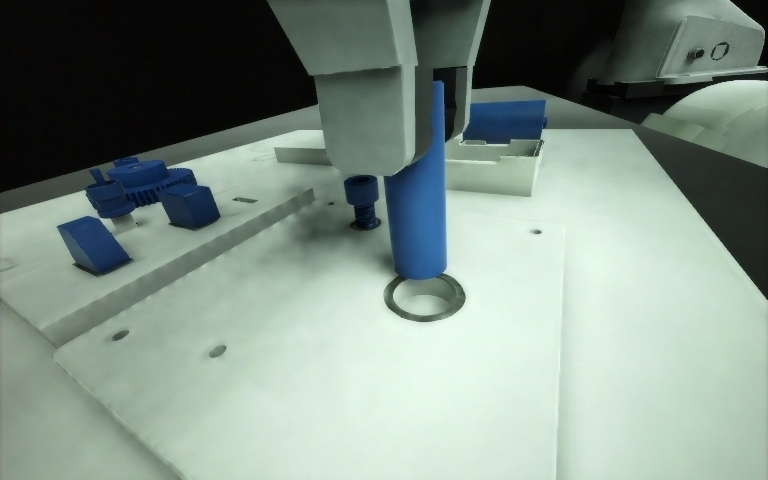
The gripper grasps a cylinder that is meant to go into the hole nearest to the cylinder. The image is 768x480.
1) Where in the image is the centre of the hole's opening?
[424, 292]
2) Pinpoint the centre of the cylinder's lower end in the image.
[420, 266]
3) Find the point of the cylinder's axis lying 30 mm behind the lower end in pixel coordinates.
[413, 166]
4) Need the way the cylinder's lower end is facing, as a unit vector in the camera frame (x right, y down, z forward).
[0.11, 0.89, 0.45]
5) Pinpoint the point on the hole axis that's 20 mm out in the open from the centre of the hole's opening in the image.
[422, 227]
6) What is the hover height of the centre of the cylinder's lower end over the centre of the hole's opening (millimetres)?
1.2 mm
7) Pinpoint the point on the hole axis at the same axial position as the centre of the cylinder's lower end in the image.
[424, 289]
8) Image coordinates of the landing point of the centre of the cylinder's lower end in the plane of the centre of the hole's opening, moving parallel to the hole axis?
[420, 269]
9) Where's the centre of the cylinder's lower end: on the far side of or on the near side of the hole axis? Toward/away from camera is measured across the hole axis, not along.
Far side
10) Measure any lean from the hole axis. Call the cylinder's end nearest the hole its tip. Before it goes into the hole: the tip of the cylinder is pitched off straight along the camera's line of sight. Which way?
Toward the lens
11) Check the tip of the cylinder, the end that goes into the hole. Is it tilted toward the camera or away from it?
Toward the camera
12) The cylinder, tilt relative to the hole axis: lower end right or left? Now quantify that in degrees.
Right, 1 degree
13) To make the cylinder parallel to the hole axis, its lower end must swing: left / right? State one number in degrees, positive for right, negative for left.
-1
